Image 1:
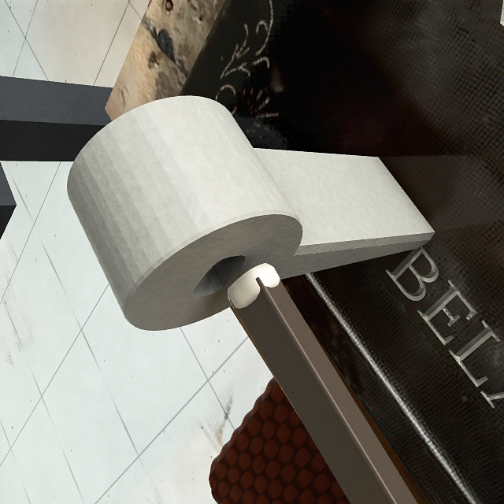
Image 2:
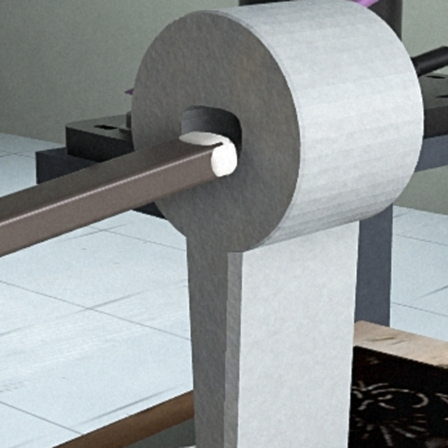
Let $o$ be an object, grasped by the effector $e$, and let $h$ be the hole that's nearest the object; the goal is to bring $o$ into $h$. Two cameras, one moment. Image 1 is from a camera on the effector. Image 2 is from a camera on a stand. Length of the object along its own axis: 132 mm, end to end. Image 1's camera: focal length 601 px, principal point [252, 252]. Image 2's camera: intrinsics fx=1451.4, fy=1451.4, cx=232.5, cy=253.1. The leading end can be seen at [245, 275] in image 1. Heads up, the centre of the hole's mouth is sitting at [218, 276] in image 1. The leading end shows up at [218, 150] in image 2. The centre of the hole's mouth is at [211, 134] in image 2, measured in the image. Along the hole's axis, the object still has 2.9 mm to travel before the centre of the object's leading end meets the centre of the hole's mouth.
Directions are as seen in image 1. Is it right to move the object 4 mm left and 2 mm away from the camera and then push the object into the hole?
No. Swing the object's rear end 11° toward the camera, pivoting on its leading end. Then make that move, and guide it straight in.
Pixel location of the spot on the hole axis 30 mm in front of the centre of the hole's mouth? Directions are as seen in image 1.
[312, 444]
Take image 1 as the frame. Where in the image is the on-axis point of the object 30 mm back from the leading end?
[348, 445]
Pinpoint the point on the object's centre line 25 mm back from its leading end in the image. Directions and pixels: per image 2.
[56, 207]
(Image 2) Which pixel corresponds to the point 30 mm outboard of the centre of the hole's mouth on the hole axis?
[30, 168]
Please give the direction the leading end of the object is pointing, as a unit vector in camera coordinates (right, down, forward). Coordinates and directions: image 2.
[0.77, -0.31, 0.55]
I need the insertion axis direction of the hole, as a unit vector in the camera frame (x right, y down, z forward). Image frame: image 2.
[0.70, -0.19, 0.69]
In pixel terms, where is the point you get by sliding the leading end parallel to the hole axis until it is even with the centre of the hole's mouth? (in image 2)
[234, 146]
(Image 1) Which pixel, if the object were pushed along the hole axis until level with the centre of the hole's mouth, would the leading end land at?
[236, 260]
